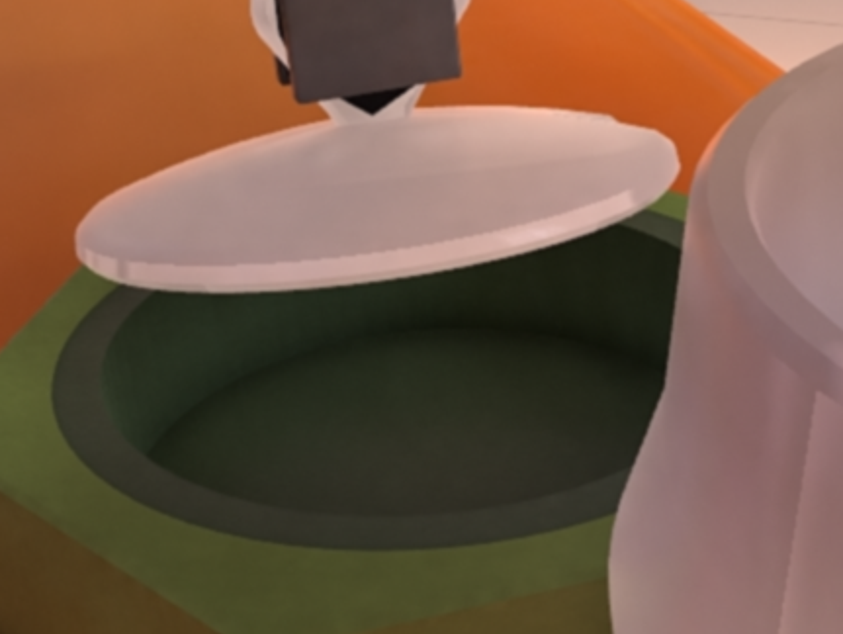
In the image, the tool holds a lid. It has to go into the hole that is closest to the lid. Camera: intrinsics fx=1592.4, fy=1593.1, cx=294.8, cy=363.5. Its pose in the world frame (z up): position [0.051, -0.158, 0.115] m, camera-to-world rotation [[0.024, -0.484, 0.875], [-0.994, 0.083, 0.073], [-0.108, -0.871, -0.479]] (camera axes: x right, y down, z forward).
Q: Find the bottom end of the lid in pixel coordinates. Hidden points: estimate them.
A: [374, 207]

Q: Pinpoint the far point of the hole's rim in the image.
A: [403, 206]

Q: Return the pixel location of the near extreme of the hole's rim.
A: [436, 514]

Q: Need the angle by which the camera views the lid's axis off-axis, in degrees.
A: 78

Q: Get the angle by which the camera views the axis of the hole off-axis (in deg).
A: 62

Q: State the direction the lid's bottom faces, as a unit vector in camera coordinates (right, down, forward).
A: [0.15, 0.94, 0.29]

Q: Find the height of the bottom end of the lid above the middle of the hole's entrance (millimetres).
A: 9.2

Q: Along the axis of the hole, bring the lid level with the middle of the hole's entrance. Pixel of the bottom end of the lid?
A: [380, 272]

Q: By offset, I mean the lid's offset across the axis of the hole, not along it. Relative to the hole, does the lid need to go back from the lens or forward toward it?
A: Forward toward the lens, 17.5 mm.

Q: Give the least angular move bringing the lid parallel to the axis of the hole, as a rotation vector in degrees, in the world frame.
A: [3, -11, 0]

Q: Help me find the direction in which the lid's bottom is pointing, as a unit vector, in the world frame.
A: [-0.20, -0.05, -0.98]

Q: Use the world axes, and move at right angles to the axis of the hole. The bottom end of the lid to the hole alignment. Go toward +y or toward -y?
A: -y

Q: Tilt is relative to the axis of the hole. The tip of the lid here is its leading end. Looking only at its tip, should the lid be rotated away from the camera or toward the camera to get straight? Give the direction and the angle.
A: Away from the camera, 11°

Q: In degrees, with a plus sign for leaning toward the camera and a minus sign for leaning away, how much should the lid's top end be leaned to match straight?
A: +11°

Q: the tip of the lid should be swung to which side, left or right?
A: left

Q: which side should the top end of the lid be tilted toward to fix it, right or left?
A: right

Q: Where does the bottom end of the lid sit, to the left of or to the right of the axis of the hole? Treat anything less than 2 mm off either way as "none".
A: Left

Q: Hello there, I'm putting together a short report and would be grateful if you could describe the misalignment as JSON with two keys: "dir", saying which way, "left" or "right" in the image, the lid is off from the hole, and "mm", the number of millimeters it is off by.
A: {"dir": "left", "mm": 3.9}

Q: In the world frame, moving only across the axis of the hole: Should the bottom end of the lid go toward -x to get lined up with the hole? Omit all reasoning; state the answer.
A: Yes
